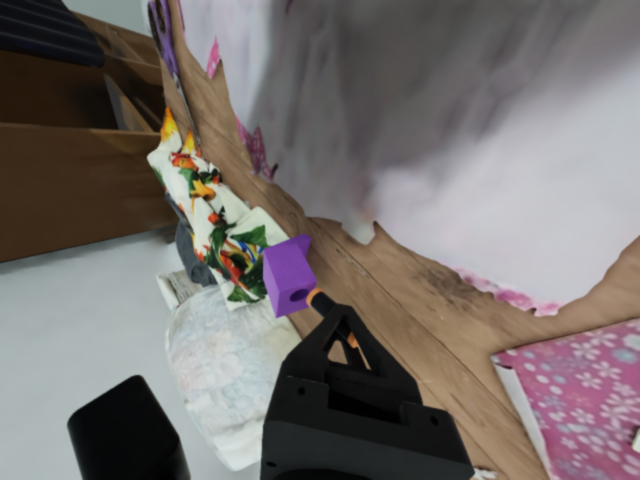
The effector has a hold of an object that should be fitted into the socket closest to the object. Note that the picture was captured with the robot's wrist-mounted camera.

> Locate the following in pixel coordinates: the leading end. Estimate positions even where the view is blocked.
(313, 295)
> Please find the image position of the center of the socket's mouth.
(299, 295)
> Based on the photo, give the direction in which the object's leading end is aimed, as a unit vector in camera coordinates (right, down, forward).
[-0.67, -0.39, 0.63]
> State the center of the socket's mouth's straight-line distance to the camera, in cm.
19.5 cm
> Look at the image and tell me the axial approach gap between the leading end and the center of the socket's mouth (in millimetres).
5.6
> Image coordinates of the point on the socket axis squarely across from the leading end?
(301, 300)
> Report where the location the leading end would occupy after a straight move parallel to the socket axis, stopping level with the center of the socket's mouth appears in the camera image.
(311, 291)
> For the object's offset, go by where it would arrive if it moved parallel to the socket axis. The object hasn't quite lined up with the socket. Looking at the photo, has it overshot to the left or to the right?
It has overshot to the right.
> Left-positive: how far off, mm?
-12.0 mm
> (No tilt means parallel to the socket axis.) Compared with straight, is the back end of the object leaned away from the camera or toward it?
Toward the camera
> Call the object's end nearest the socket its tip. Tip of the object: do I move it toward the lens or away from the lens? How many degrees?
Toward the lens, 8°
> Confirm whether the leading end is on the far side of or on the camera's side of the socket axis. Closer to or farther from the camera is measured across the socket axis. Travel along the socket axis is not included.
far side
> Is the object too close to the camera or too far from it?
Too far
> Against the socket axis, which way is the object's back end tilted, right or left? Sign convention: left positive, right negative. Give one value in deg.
-18
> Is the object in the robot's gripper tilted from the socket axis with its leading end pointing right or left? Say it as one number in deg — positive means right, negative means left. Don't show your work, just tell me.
-18
